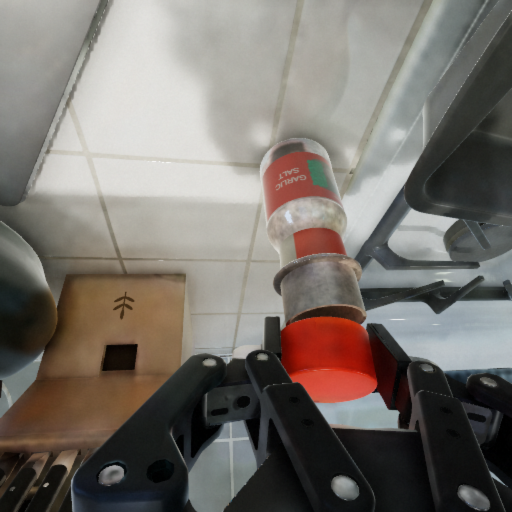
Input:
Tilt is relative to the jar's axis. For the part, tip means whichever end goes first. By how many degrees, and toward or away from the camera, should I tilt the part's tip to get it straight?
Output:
6 degrees, toward the camera.
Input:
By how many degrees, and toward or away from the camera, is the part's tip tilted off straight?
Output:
6 degrees, away from the camera.
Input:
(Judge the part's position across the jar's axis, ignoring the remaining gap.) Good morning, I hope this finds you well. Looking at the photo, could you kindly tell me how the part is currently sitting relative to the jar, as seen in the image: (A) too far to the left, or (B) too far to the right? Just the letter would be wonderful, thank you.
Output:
A
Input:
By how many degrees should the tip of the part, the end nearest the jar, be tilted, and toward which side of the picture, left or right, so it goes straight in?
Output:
5° to the left
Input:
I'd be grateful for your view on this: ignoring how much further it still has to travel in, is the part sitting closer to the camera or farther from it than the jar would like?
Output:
farther
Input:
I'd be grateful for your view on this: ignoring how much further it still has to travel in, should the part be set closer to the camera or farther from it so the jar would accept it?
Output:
closer
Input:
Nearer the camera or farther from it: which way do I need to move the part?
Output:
Nearer the camera.
